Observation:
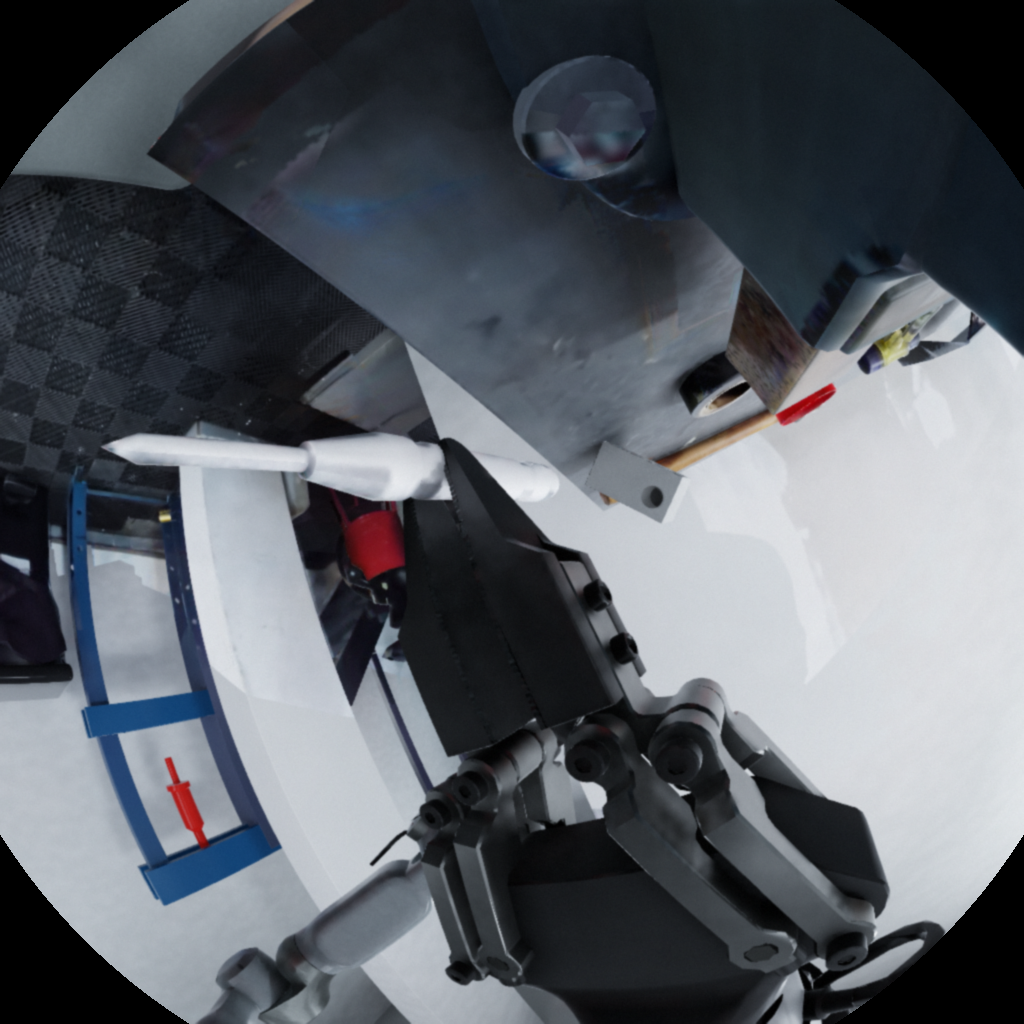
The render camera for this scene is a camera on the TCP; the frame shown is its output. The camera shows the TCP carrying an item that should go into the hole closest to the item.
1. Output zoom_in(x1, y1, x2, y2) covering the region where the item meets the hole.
zoom_in(440, 360, 720, 640)
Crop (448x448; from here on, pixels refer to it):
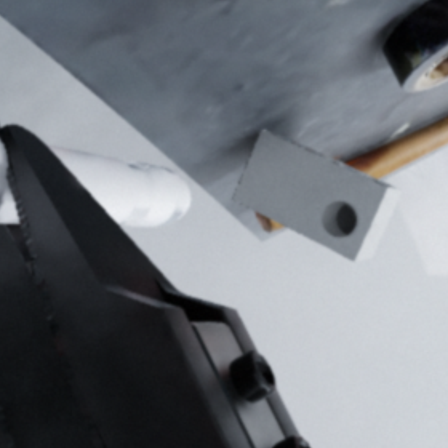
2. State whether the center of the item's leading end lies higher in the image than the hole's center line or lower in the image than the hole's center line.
higher
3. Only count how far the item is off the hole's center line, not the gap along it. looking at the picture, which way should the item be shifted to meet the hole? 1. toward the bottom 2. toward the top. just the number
1
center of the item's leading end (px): [172, 198]
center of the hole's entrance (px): [339, 219]
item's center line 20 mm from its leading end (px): [131, 194]
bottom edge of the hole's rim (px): [339, 237]
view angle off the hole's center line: 14 deg
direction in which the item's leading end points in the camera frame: [0.46, -0.02, 0.89]
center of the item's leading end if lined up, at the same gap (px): [173, 221]
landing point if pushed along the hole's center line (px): [338, 207]
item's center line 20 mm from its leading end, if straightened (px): [122, 196]
